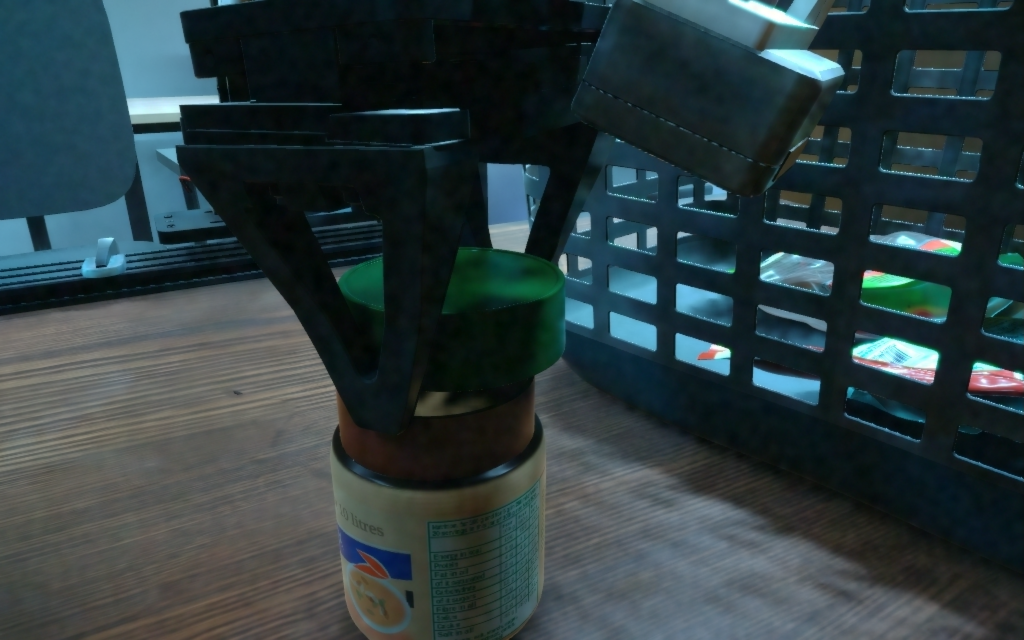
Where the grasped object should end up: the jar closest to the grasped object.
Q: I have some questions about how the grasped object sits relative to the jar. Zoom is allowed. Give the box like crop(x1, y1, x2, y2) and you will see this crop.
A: crop(240, 70, 710, 540)
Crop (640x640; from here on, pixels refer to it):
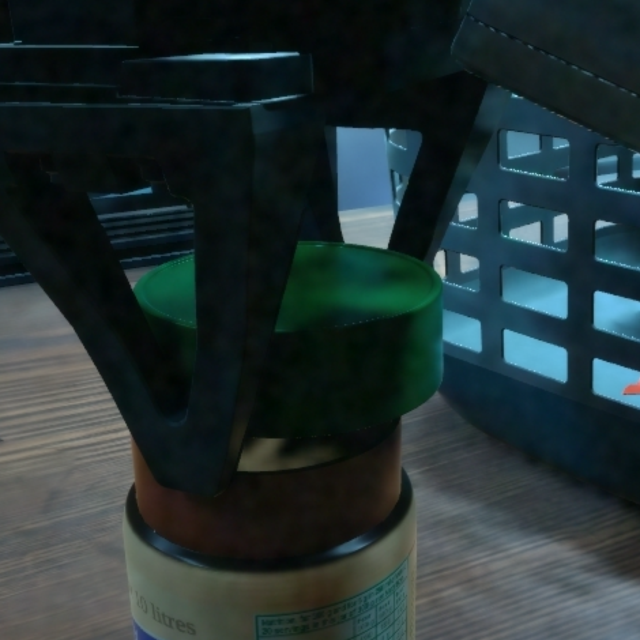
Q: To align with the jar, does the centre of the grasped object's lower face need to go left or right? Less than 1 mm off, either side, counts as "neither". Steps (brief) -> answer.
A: Leading end at (292, 371), jar at (267, 408)
Gap along the axis ≈ 7.4 mm
Pushed straight on, it lands at (293, 402)
Its miss has a component of 26.4 px right
Scale that way ≈ 4.55 px/mm
Offset = 26.4 / 4.55 = 5.8 mm
So: left
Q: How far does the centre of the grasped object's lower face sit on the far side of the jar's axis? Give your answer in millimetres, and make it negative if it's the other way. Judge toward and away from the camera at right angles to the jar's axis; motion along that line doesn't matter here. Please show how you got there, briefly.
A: Leading end at (292, 371), jar at (267, 408)
Gap along the axis ≈ 7.4 mm
Pushed straight on, it lands at (293, 402)
Its miss has a component of 5.1 px away from the camera
Scale that way ≈ 1.94 px/mm
Offset = 5.1 / 1.94 = 2.6 mm
So: 2.6
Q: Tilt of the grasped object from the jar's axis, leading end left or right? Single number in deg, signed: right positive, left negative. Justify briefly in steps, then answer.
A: Leading end at (292, 371)
20 mm back along its center line: (289, 284)
If it were straight, that would be at (289, 284)
The difference has a component of 0.2 px left
At about 4.73 px/mm, that's 0.2 / 4.73 = 0.0 mm
Its top leans asin(0.0 / 20) = 0° that way
So: 0
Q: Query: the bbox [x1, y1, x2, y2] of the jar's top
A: [130, 357, 401, 475]
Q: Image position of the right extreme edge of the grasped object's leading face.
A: (440, 364)
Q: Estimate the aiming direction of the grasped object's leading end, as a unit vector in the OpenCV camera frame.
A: [0.01, 0.93, 0.36]
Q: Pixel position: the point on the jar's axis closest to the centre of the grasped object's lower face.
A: (266, 377)
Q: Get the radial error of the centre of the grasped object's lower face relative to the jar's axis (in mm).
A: 6.4
